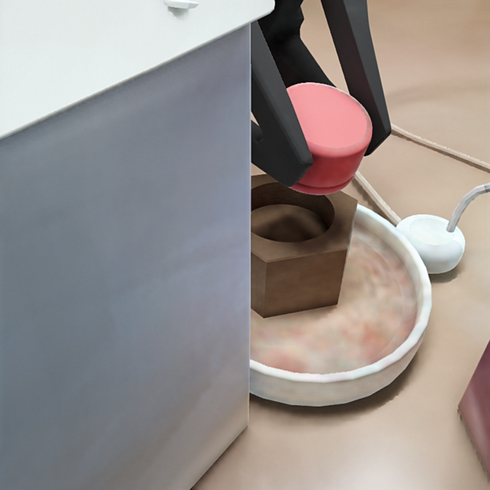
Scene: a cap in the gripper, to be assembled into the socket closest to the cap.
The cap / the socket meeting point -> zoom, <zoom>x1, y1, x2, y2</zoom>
<zoom>160, 0, 450, 290</zoom>
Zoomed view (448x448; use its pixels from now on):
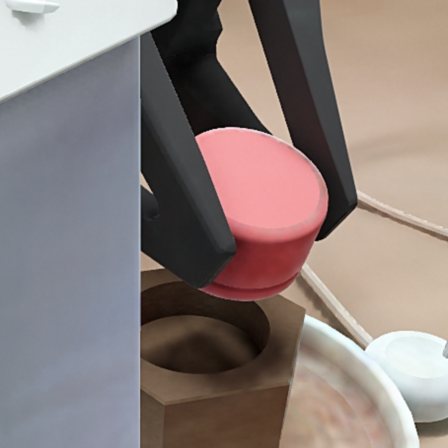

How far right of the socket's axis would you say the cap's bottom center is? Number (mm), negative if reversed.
5.8

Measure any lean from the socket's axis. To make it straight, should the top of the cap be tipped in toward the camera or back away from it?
It should be tipped 13 degrees back away from the camera.

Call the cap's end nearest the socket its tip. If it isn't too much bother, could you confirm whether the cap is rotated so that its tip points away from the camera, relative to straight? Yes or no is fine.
Yes

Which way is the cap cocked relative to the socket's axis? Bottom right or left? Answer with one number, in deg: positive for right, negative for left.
-12

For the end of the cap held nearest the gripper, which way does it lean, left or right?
right

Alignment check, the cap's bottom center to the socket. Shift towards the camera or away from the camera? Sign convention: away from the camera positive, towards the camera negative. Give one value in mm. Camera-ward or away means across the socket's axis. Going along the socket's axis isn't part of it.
3.4

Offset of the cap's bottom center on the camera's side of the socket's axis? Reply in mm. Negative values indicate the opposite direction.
3.4

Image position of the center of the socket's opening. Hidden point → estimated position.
(194, 324)

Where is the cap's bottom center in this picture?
(228, 241)

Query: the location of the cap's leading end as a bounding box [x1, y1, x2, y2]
[153, 187, 301, 301]

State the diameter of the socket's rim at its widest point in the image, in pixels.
152 px

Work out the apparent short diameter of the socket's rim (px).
93 px

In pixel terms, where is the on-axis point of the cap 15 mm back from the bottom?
(249, 189)

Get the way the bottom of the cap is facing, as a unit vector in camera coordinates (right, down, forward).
[-0.19, 0.56, 0.81]

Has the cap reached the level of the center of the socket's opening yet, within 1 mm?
no

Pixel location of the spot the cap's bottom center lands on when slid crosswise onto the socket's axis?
(201, 231)

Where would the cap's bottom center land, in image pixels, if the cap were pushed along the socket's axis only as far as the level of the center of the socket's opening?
(218, 335)

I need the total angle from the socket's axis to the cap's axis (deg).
17°
